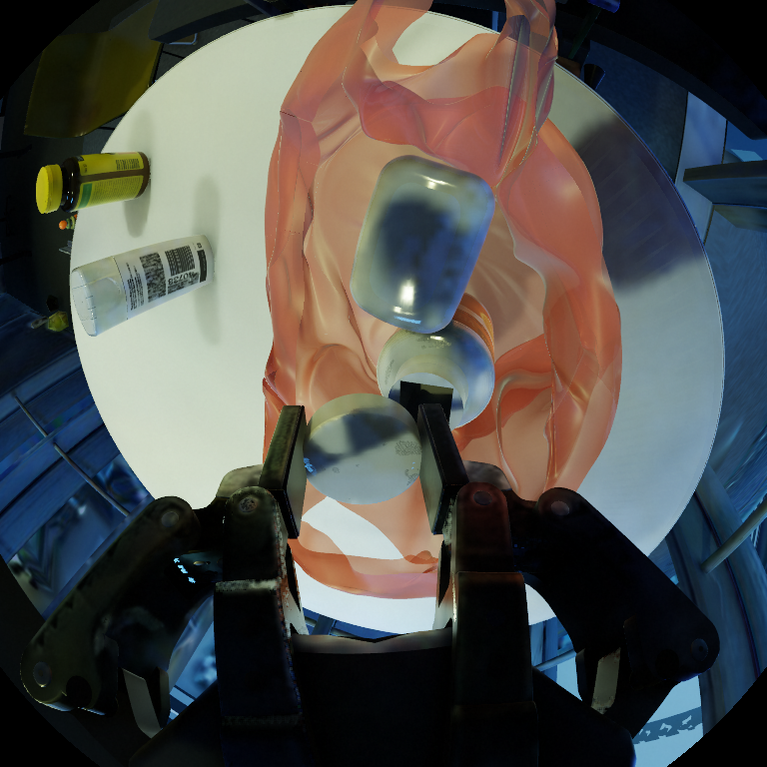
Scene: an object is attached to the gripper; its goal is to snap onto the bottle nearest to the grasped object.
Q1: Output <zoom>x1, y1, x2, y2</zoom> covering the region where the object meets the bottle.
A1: <zoom>260, 300, 500, 540</zoom>
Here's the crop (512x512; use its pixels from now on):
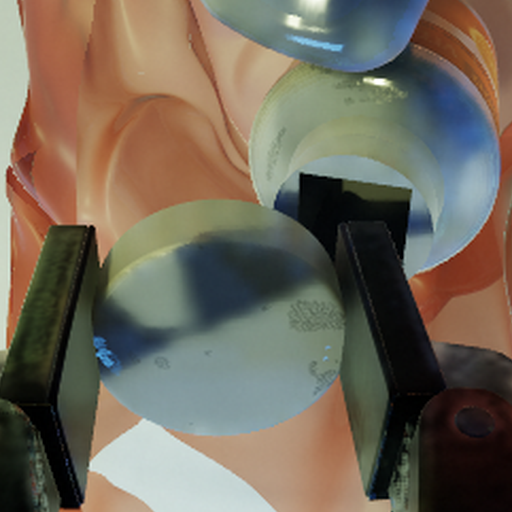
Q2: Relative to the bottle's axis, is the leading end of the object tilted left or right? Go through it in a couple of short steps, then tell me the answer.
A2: Leading end at (217, 305)
10 mm back along its center line: (218, 346)
If it were straight, that would be at (195, 345)
The difference has a component of 22.0 px right
At about 6.65 px/mm, that's 22.0 / 6.65 = 3.3 mm
Its tail end leans asin(3.3 / 10) = 19° that way, so its leading end points left
Answer: left
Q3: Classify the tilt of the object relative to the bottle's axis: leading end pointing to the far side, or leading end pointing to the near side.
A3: far side
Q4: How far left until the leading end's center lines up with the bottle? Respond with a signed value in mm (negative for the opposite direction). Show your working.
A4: Leading end at (217, 305), bottle at (351, 228)
Gap along the axis ≈ 28.5 mm
Pushed straight on, it lands at (267, 213)
Its miss has a component of 82.9 px left
Scale that way ≈ 5.24 px/mm
Offset = 82.9 / 5.24 = 15.8 mm
Answer: -15.8
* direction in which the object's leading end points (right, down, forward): [-0.08, -0.47, 0.88]
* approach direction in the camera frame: [0.29, -0.48, 0.83]
